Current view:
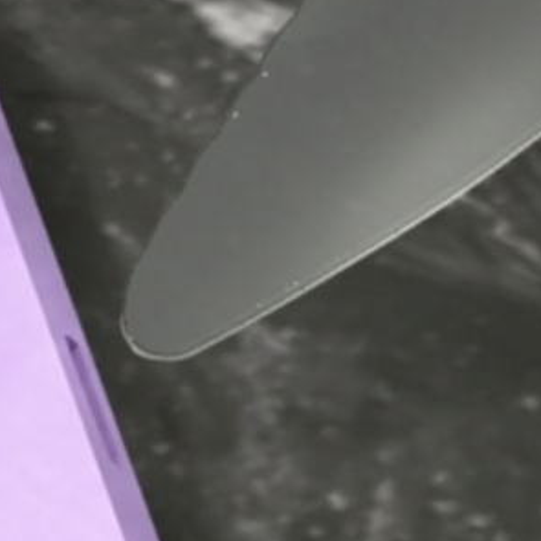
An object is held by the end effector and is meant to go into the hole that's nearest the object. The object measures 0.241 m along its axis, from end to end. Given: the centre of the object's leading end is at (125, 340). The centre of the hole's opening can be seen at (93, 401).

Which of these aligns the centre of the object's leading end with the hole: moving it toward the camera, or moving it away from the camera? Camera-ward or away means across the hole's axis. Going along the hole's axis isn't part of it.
toward
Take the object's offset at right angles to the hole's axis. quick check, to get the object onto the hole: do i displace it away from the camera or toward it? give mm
toward the camera, 7.5 mm
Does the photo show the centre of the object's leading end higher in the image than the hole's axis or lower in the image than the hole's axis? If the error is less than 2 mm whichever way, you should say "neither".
higher
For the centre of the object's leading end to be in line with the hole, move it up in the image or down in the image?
down
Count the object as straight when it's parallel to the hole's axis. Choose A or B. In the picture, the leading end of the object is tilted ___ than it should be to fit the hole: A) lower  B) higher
A
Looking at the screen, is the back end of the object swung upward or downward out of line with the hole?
upward
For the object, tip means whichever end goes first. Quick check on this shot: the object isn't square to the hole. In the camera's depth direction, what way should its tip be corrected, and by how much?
Away from the camera, 5.0°
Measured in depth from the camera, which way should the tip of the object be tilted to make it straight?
Away from the camera
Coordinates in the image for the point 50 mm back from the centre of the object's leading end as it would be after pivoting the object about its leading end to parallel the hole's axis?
(431, 115)
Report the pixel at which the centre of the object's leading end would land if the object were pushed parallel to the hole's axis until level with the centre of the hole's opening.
(90, 367)
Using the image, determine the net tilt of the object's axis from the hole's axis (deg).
7.6 degrees
